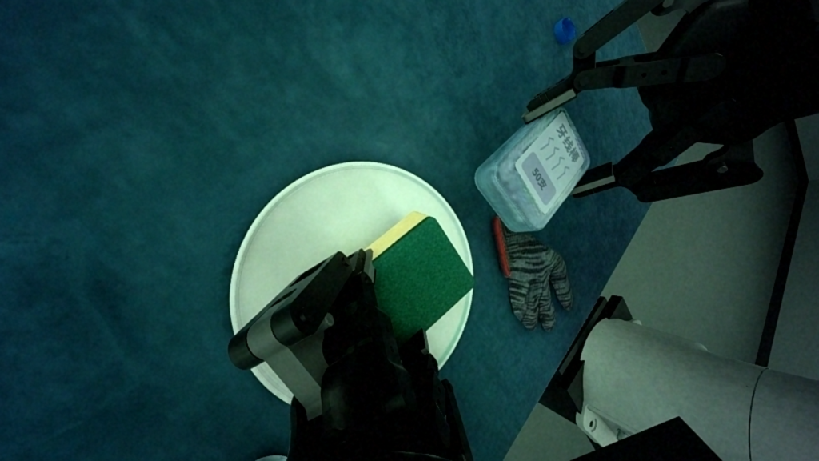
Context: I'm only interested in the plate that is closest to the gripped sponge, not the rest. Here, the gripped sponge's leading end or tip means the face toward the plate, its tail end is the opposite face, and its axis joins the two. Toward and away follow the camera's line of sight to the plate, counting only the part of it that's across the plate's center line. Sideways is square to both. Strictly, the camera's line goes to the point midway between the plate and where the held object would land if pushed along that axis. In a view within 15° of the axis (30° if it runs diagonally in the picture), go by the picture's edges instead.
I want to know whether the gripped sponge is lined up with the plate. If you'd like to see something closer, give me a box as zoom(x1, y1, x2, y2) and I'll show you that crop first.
zoom(100, 61, 500, 461)
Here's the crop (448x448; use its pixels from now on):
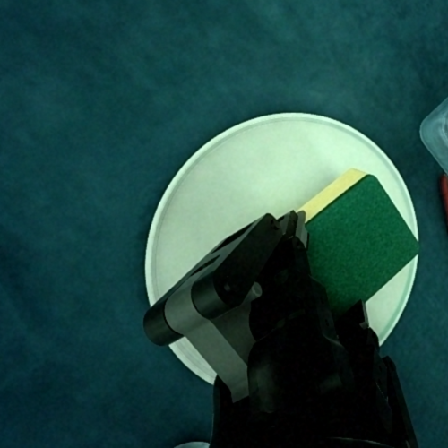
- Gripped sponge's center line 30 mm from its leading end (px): [333, 269]
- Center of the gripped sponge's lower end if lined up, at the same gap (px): [319, 254]
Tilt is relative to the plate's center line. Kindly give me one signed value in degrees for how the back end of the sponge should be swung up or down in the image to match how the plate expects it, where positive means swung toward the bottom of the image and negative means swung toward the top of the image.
-12.5°
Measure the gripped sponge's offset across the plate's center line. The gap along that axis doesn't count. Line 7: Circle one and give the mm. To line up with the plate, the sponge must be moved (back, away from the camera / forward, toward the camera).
Back, away from the camera, 1.7 mm
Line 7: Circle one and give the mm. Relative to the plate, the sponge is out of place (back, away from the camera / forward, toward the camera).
Forward, toward the camera, 1.7 mm
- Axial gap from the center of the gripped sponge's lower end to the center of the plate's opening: 18.1 mm
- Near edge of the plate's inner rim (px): [168, 197]
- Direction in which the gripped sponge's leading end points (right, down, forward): [-0.38, -0.17, 0.91]
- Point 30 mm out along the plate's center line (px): [326, 257]
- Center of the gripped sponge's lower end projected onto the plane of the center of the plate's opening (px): [309, 247]
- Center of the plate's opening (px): [310, 250]
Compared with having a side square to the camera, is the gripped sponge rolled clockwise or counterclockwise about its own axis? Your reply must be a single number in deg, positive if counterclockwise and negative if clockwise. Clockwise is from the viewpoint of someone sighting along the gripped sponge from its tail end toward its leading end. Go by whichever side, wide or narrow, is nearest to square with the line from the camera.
-2.0
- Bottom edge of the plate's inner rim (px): [254, 393]
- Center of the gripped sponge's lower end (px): [318, 251]
